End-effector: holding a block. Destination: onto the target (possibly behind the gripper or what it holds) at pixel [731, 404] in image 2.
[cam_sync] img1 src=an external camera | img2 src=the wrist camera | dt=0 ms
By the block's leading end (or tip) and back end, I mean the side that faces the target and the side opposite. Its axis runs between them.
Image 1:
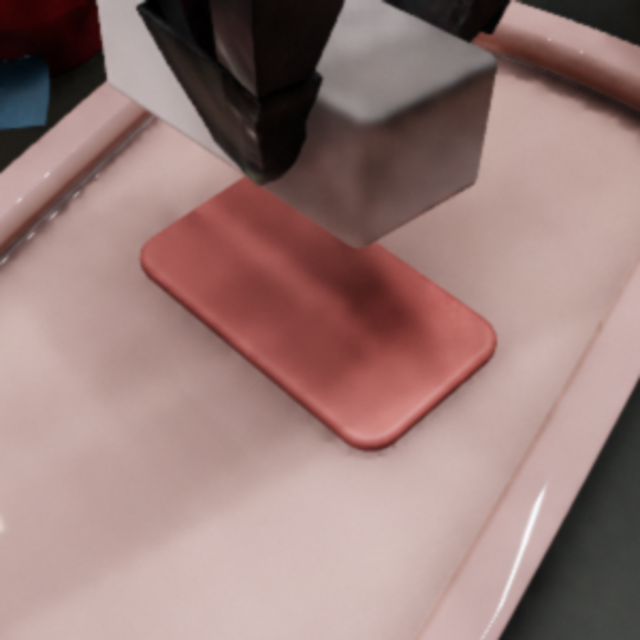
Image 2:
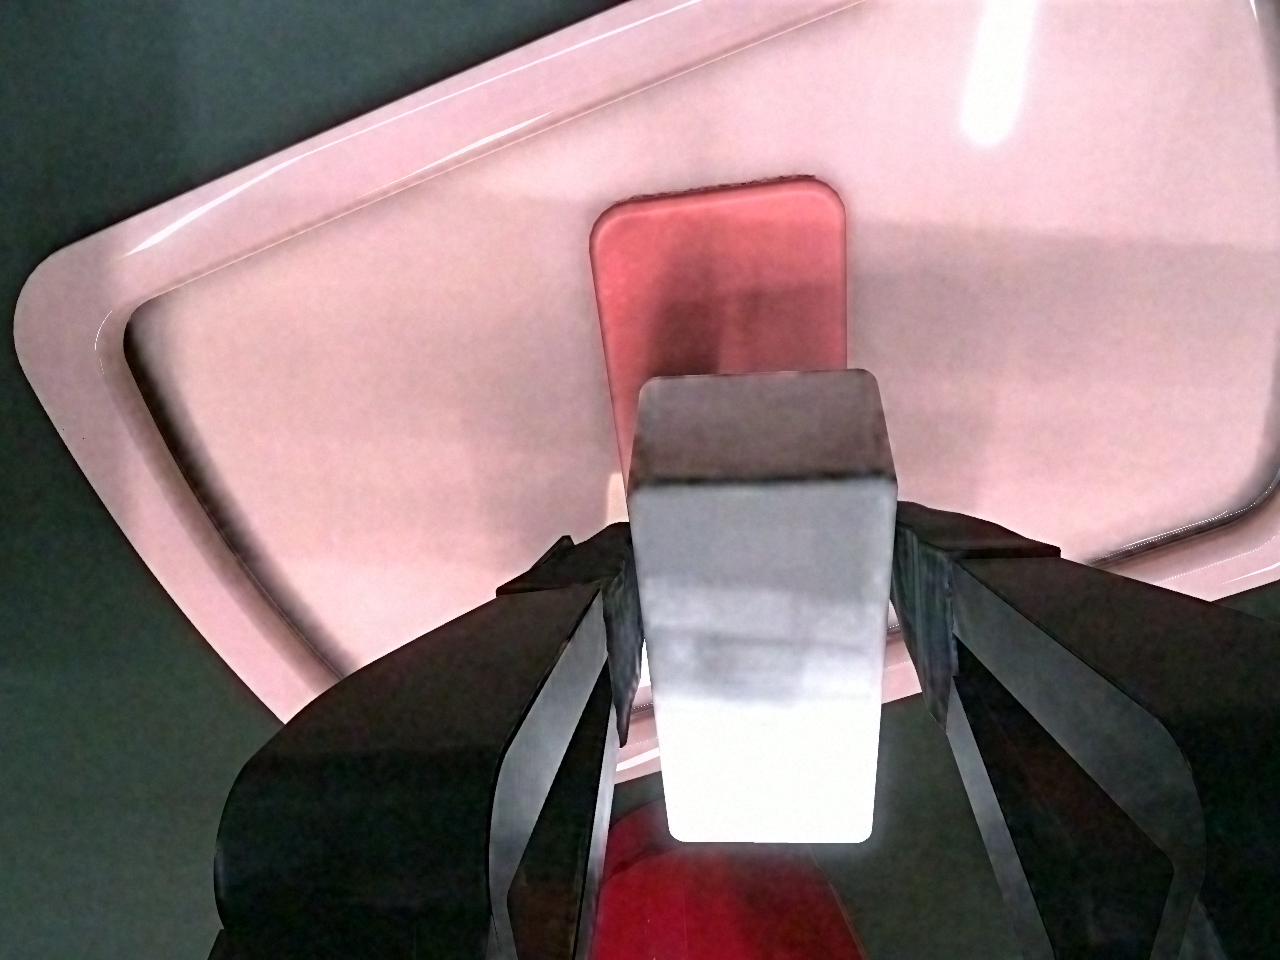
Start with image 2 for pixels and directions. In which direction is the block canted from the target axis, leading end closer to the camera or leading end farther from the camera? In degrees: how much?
closer, 3°
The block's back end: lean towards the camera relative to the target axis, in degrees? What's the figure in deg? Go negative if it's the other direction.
-3
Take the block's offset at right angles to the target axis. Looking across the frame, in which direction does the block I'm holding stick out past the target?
To the left.
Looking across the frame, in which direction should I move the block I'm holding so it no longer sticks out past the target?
To the right.
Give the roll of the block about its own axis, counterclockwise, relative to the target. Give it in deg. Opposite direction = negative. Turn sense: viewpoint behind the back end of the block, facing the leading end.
-1
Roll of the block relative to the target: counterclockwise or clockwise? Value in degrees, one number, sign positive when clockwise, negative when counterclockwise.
1
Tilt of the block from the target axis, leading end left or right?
right
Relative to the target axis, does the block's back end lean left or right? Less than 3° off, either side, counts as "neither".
left
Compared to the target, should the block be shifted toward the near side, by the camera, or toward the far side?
Toward the near side, 7.5 mm.
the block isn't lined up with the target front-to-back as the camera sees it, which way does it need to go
forward, toward the camera
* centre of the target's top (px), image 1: (311,290)
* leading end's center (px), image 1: (282,137)
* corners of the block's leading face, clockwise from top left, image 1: (108,90), (224,44), (476,189), (357,258)
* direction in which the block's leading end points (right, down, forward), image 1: [-0.02, 0.68, 0.73]
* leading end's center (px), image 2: (762,564)
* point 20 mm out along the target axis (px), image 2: (747,463)
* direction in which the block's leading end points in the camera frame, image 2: [0.07, -0.62, 0.78]
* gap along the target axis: 37.1 mm
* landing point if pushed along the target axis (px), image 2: (730,440)
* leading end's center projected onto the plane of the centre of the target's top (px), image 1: (289,271)
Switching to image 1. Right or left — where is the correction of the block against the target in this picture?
Right
